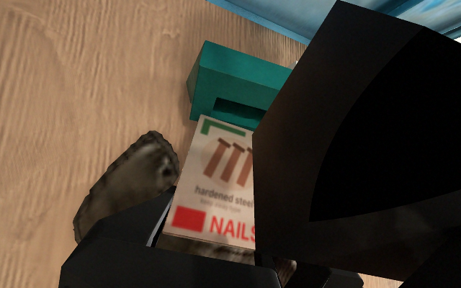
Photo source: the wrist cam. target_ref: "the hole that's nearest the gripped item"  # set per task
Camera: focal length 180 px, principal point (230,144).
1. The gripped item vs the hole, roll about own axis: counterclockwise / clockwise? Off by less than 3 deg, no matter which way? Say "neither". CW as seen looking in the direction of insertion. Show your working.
Across its leading end, its midline runs from (197,121) to (264,143)
Matched to the hole, that would run from (197,122) to (265,143)
So it's rolled about 1° clockwise
Answer: neither
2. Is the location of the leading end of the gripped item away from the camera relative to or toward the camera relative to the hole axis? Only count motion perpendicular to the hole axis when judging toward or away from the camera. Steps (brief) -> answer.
Leading end at (232,132), hole at (250,117)
Gap along the axis ≈ 6.9 mm
Pushed straight in, it lands at (233,127)
Its miss has a component of 10.0 px away from the camera
Scale that way ≈ 0.69 px/mm
Offset = 10.0 / 0.69 = 14.5 mm
Answer: Away
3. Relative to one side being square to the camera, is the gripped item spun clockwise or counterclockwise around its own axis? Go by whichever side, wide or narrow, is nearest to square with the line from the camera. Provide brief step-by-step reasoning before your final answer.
Across its leading end, its midline runs from (197,121) to (264,143)
Square to the camera, that would run from (197,126) to (268,139)
So it's rolled about 13° clockwise
Answer: Clockwise
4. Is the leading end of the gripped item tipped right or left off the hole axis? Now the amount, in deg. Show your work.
Leading end at (232,132)
50 mm back along its center line: (223,183)
If it were straight, that would be at (229,184)
The difference has a component of 6.0 px left
At about 1.26 px/mm, that's 6.0 / 1.26 = 4.8 mm
Its back end leans asin(4.8 / 50) = 6° that way, so its leading end points right
Answer: Right, 6 deg
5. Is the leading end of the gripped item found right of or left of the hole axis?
Left
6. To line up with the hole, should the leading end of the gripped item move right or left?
Right
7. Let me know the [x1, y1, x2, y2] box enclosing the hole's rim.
[209, 97, 292, 133]
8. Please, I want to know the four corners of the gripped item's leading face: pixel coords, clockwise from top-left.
(200,113), (271,137), (259,149), (195,128)
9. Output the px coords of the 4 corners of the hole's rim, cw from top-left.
(216,97), (292,117), (277,133), (209,117)
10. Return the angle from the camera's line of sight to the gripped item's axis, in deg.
55 deg
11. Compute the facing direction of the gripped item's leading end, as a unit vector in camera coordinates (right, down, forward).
[0.15, -0.84, 0.52]
